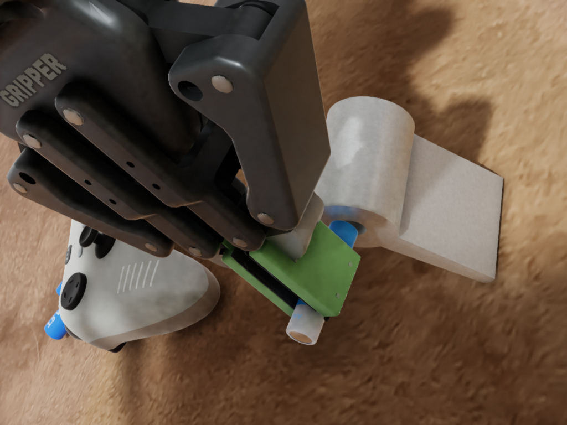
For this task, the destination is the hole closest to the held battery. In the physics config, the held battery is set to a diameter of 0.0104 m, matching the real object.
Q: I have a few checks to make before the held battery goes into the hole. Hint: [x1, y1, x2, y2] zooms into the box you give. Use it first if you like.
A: [290, 180, 390, 280]
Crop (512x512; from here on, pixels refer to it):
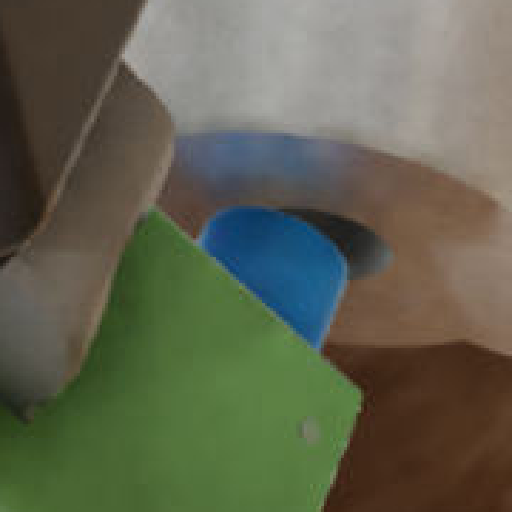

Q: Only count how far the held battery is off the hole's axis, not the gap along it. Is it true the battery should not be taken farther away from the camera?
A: No

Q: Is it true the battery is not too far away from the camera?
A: Yes

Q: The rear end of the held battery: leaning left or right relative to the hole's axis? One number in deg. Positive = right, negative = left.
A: -9

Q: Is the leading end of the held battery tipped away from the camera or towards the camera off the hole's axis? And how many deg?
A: 5 degrees away

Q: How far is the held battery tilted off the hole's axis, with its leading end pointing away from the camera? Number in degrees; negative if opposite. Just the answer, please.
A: 5

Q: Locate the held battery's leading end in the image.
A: (282, 235)

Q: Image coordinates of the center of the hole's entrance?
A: (312, 244)

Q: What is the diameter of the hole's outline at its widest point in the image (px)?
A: 161

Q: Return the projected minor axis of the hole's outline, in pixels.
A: 67

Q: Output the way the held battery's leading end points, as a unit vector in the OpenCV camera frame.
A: [0.37, -0.80, 0.48]

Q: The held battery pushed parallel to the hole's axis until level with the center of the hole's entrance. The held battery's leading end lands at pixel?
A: (286, 215)

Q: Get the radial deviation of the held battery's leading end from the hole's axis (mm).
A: 4.4
